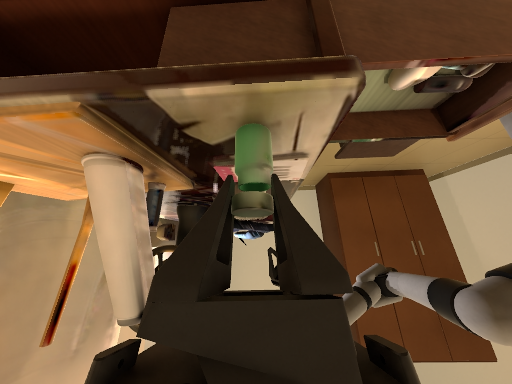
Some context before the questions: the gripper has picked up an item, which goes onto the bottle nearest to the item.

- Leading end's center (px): x=252, y=198
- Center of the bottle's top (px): x=254, y=187
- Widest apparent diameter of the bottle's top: 33 px
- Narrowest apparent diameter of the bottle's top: 11 px
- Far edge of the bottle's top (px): x=254, y=192
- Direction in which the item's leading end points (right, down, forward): [-0.01, -0.93, 0.37]
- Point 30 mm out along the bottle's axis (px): x=255, y=229
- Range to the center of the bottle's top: 11.5 cm
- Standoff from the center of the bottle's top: 0.86 cm
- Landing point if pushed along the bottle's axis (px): x=252, y=187
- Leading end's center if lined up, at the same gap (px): x=254, y=199
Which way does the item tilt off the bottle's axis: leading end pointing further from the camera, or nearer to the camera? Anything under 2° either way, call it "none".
Further
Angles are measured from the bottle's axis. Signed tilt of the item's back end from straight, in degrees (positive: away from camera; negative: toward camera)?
-5°
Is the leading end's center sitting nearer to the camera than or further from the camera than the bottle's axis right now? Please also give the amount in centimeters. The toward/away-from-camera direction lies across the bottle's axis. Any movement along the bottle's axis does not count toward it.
Hard to tell from this view: somewhere between 0.50 cm nearer and 0.60 cm further. I'd look again from closer, or from another side.
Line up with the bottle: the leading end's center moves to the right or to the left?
Right
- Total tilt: 5°
